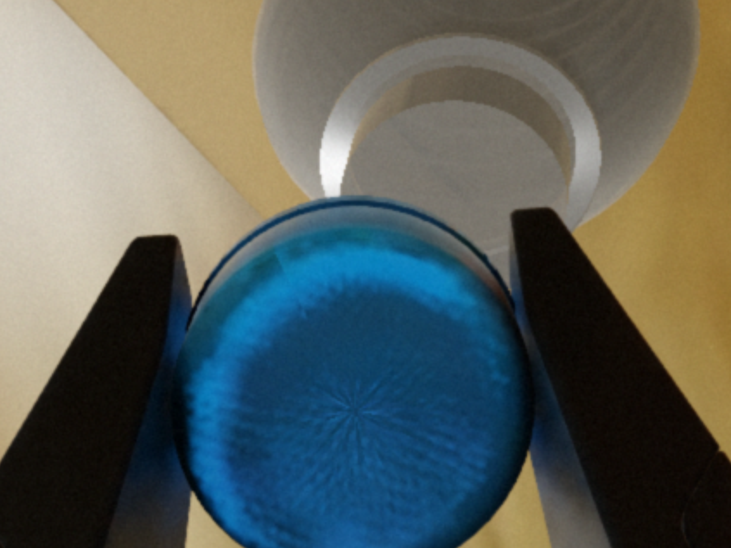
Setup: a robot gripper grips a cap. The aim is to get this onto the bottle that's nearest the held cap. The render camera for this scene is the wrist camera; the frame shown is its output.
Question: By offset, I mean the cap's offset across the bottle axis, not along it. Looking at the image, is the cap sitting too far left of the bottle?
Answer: Yes
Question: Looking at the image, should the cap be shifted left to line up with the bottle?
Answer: No
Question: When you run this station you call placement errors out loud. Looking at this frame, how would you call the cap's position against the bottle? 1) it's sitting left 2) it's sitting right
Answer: 1
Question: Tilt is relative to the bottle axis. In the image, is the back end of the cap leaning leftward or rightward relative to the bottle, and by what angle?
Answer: Rightward, 3°
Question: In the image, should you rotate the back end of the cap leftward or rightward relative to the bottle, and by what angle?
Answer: Leftward, 3°
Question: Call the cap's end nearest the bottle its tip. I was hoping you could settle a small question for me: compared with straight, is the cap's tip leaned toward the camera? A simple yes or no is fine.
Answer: No
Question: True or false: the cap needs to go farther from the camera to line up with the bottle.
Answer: True
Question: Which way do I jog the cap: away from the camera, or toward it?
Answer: away
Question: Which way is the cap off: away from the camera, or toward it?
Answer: toward
